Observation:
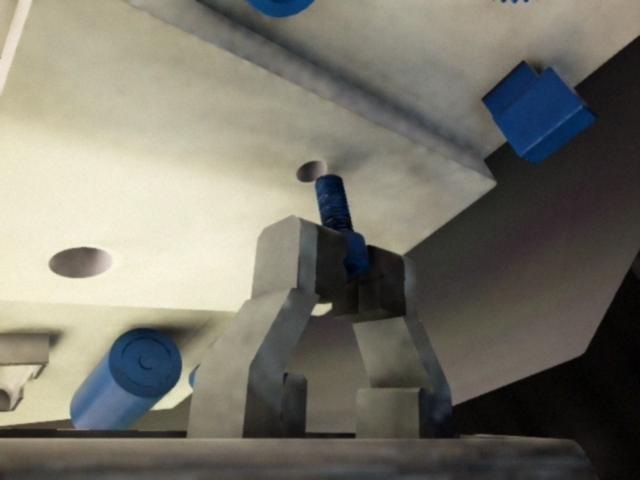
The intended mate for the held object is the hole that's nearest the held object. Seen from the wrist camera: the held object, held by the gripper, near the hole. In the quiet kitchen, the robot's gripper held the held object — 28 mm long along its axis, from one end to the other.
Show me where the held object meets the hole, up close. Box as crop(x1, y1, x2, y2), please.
crop(250, 130, 370, 250)
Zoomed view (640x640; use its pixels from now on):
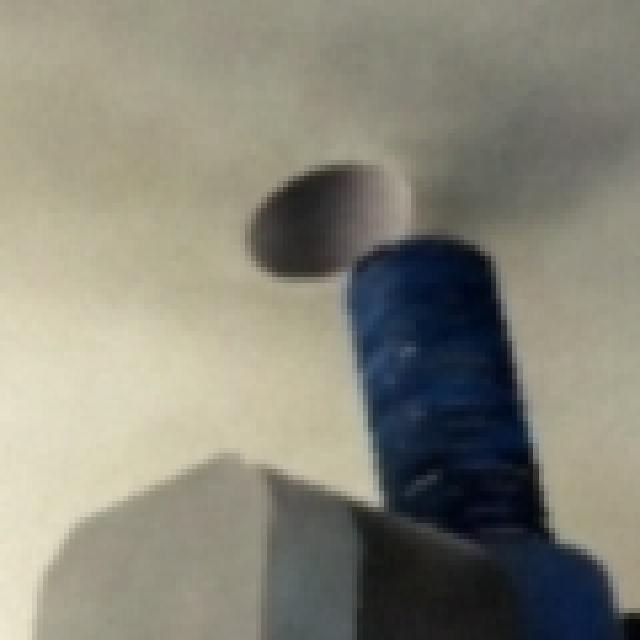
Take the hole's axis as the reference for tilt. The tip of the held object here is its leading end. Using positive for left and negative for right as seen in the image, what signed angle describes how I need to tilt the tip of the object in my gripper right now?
9°
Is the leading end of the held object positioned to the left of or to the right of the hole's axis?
Right
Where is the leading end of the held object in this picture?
(418, 277)
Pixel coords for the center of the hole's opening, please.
(330, 224)
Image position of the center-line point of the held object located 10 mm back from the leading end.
(449, 433)
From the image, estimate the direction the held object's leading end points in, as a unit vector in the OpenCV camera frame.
[-0.15, -0.85, 0.50]
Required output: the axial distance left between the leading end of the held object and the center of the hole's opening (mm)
5
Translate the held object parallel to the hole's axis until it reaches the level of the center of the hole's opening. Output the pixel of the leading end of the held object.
(389, 204)
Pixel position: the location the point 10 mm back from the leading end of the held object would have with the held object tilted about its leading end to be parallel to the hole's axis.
(477, 426)
